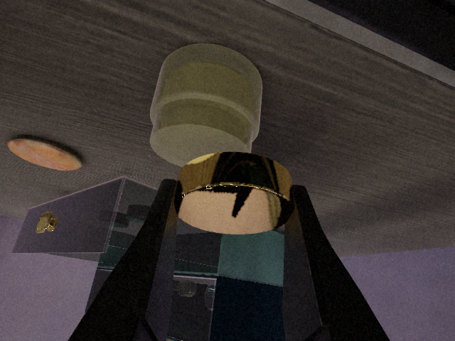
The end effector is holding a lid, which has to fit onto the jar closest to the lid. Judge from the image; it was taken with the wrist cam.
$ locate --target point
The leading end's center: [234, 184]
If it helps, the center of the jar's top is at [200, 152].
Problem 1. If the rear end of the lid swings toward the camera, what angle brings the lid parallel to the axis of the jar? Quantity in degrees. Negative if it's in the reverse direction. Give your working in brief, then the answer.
If it were straight, the lid would be seen about 70° from end-on
It's seen about 61° from end-on
Its rear end leans 70 - 61 = 9° toward the camera, so its leading end points away from the camera
Final answer: -9

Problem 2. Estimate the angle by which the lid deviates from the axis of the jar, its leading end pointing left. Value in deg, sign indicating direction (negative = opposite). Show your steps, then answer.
Leading end at [234, 184]
10 mm back along its center line: [233, 203]
If it were straight, that would be at [232, 204]
The difference has a component of 1.2 px right
At about 2.11 px/mm, that's 1.2 / 2.11 = 0.6 mm
Its rear end leans asin(0.6 / 10) = 3° that way, so its leading end points left
Final answer: +3

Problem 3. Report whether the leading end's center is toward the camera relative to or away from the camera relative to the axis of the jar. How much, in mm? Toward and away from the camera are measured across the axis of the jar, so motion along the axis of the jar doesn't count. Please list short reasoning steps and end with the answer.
Leading end at [234, 184], jar at [200, 152]
Gap along the axis ≈ 11.2 mm
Pushed straight on, it lands at [236, 163]
Its miss has a component of 6.5 px away from the camera
Scale that way ≈ 0.86 px/mm
Offset = 6.5 / 0.86 = 7.6 mm
Final answer: away, 7.6 mm
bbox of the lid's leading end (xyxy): [177, 151, 291, 208]
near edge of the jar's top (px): [200, 125]
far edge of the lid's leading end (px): [228, 208]
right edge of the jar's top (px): [250, 159]
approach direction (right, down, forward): [0.11, -0.91, 0.39]
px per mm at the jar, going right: 2.1
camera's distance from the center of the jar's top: 13.9 cm
